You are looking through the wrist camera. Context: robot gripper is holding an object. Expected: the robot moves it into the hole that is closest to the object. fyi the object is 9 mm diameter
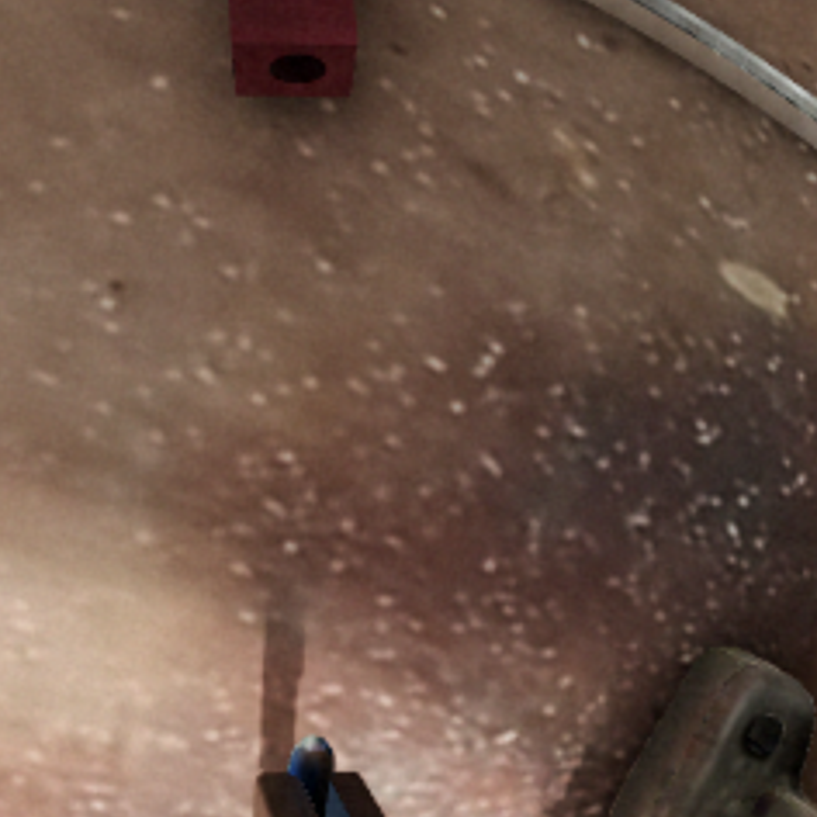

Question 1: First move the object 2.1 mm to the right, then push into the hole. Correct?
No. That move goes the wrong way. Swing the object's tail end 4° to the right and 28° toward the viewer, pivoting on its leading end. Shift the object 2.1 mm to the left. Then guide it straight in.
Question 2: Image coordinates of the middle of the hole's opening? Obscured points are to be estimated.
x=297, y=69
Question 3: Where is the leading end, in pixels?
x=315, y=743
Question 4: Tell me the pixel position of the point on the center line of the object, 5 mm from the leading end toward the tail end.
x=311, y=767
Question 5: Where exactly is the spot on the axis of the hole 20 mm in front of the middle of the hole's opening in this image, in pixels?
x=303, y=157
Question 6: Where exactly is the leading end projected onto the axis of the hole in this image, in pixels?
x=302, y=742
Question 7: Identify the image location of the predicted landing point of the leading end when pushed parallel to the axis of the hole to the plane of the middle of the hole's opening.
x=308, y=68
